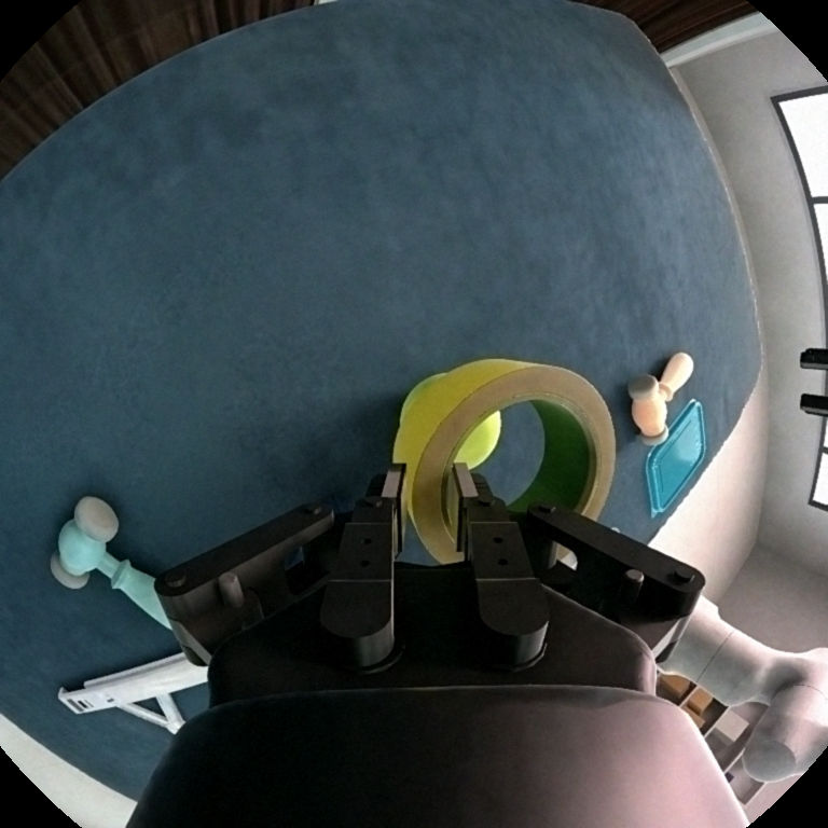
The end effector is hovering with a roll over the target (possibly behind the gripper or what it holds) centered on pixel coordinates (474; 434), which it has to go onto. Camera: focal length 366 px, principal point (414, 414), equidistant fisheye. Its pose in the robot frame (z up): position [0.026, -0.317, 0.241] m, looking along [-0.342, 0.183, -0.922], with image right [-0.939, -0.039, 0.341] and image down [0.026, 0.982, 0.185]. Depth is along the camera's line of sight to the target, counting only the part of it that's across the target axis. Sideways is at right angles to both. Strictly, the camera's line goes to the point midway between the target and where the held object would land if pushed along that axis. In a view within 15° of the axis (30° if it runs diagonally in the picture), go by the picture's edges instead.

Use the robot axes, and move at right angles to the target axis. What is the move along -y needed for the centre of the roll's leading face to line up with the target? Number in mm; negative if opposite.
7.5
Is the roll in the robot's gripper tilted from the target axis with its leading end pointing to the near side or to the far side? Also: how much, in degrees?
7 deg to the far side
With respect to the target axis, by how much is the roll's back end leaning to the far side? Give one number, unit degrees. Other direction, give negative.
-7
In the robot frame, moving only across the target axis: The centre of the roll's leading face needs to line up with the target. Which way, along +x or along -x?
+x
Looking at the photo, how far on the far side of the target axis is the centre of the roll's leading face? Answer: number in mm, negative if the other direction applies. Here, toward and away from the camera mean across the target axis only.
5.4
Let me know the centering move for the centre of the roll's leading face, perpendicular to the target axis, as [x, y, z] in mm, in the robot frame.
[2.3, -7.5, 0.0]
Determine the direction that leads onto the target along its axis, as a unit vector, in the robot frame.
[0.00, 0.00, -1.00]
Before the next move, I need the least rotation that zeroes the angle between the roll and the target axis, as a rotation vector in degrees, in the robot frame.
[0, -8, 0]
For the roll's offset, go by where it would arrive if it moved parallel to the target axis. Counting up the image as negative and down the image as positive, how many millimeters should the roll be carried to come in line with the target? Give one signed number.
-5.6 mm
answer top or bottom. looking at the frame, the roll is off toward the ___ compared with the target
bottom
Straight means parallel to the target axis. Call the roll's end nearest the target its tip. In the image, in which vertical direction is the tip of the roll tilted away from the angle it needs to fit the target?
Up
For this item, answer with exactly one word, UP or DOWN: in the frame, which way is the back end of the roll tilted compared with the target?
DOWN
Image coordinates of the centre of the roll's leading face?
(486, 452)
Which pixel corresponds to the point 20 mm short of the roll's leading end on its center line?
(501, 463)
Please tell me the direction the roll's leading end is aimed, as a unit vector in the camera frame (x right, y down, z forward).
[-0.20, -0.19, 0.96]
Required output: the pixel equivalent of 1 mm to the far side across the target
1.5
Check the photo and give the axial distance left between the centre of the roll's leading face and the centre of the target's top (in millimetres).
11.2
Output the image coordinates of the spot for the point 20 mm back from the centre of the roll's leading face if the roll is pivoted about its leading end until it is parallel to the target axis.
(506, 463)
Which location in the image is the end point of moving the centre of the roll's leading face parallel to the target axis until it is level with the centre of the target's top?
(476, 447)
